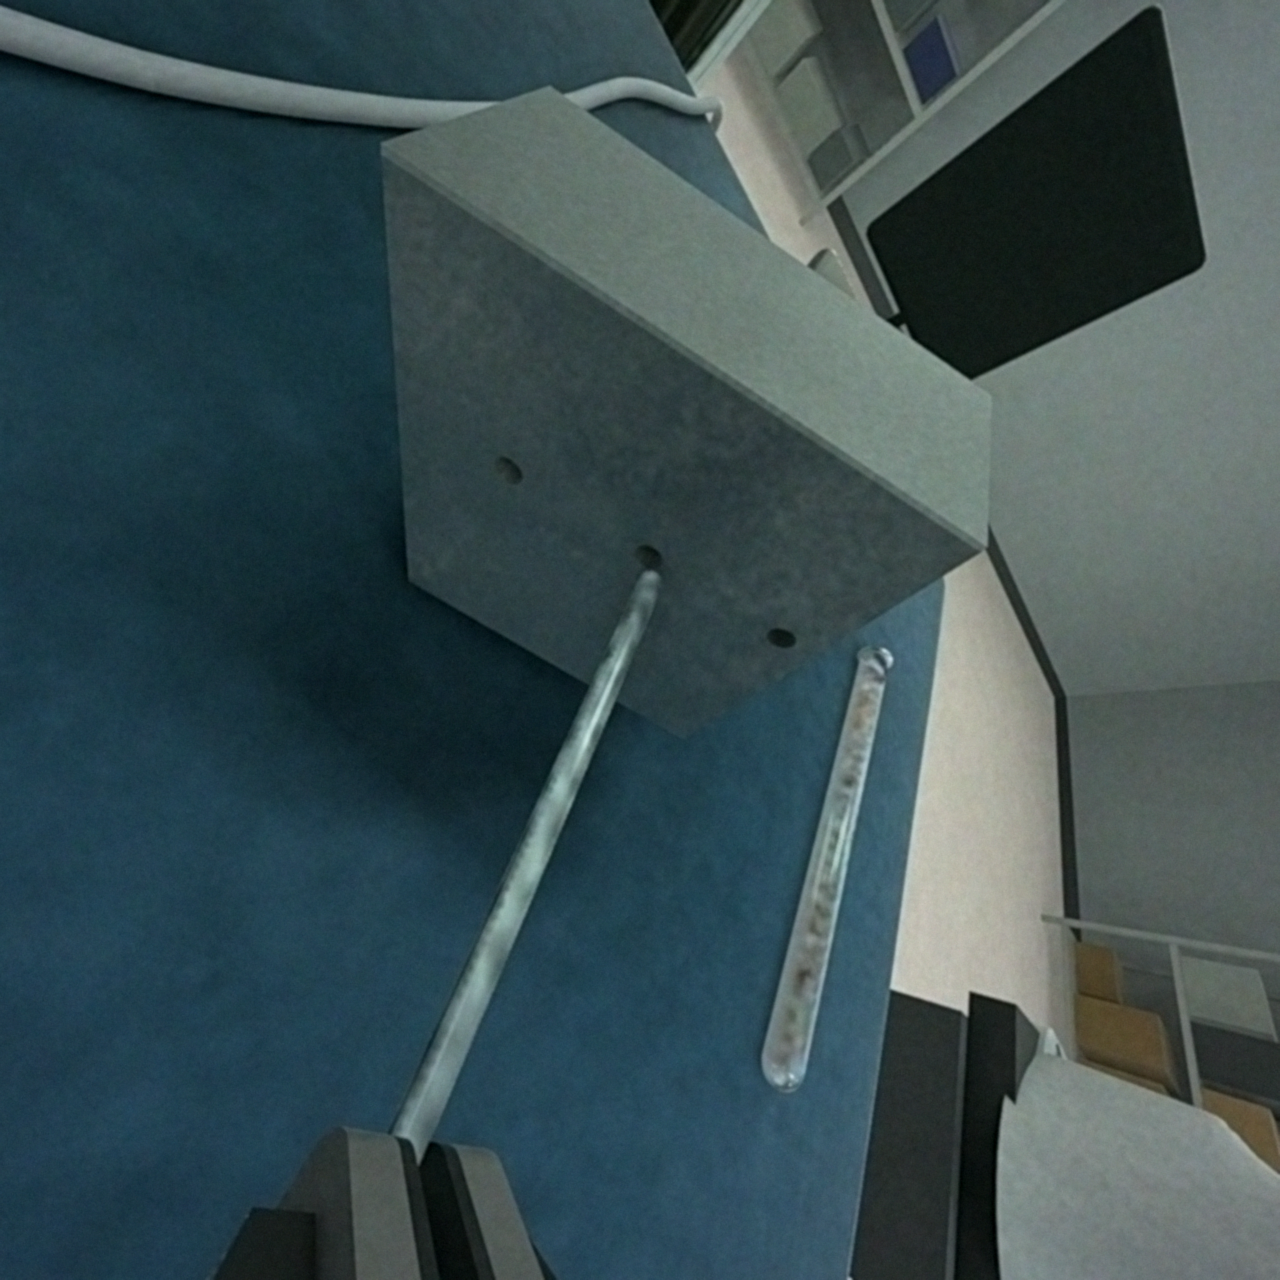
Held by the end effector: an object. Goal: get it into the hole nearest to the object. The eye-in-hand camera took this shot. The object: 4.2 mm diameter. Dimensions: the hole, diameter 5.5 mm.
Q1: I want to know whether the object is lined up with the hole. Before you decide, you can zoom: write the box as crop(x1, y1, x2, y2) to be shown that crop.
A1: crop(560, 520, 750, 710)
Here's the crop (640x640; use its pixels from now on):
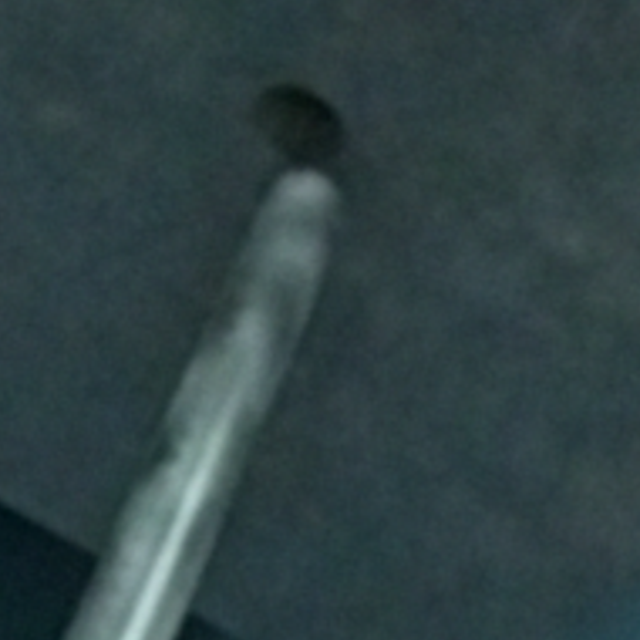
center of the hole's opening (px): (299, 125)
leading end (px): (315, 190)
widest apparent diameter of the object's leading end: 80 px
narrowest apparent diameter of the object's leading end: 50 px
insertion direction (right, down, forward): [0.39, -0.75, 0.54]
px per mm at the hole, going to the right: 18.8
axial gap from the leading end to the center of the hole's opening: 2 mm
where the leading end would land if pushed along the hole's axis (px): (330, 162)
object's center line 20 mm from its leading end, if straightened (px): (156, 480)
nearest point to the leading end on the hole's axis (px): (283, 153)

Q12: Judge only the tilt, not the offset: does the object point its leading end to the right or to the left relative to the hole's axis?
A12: left

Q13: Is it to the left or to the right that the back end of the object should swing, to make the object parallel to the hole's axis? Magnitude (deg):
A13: left, 4°

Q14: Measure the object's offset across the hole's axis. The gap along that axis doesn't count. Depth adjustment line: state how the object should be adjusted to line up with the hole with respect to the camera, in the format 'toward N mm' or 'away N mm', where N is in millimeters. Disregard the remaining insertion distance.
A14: toward 1 mm

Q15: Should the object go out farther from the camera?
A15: No

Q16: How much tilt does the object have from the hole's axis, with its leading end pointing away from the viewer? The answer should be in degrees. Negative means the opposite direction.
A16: -1
